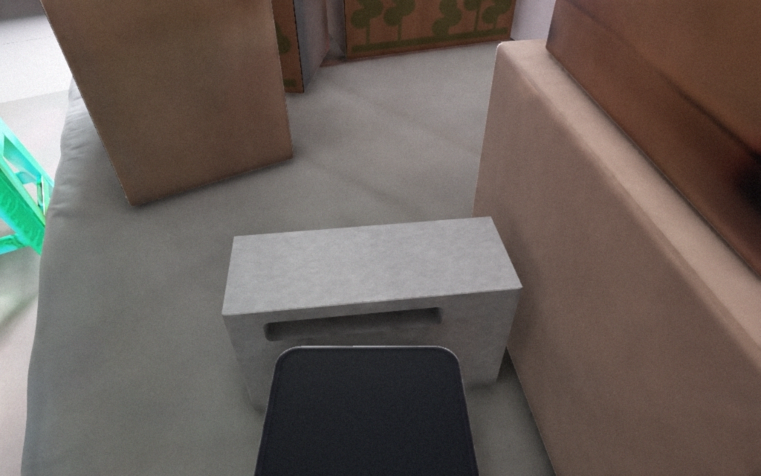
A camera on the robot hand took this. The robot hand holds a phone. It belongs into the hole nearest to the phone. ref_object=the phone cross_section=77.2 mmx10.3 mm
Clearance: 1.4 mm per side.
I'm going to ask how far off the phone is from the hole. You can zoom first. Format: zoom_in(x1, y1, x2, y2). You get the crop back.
zoom_in(190, 156, 510, 476)
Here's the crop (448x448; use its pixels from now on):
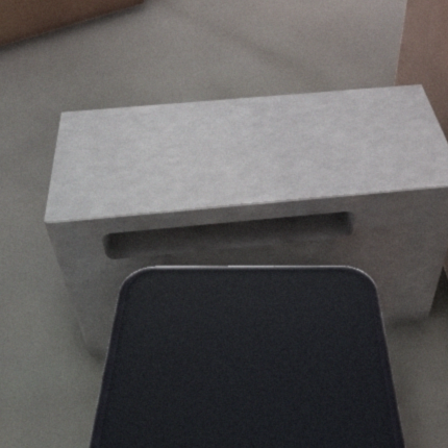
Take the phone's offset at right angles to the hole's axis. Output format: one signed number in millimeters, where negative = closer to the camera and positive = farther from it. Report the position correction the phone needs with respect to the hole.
-4
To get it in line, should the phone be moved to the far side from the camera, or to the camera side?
To the camera side, 4 mm.
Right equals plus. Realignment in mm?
-4 mm
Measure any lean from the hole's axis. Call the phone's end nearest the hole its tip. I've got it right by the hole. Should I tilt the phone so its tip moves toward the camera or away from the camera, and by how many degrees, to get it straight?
Tip toward the camera, 5°
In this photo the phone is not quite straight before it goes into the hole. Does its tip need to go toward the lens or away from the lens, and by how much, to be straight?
Toward the lens, 5°
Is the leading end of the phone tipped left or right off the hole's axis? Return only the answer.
right
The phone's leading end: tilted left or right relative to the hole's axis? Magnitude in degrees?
right, 6°
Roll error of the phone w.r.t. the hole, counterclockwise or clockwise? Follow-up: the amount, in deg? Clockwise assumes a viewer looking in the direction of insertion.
clockwise, 1°
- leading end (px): (248, 273)
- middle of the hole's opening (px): (230, 235)
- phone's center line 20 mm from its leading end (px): (248, 328)
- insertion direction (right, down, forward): [-0.12, -0.66, 0.74]
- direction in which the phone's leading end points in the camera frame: [-0.02, -0.61, 0.80]
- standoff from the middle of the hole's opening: 1.2 cm
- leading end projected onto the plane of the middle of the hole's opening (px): (245, 241)
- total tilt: 7°
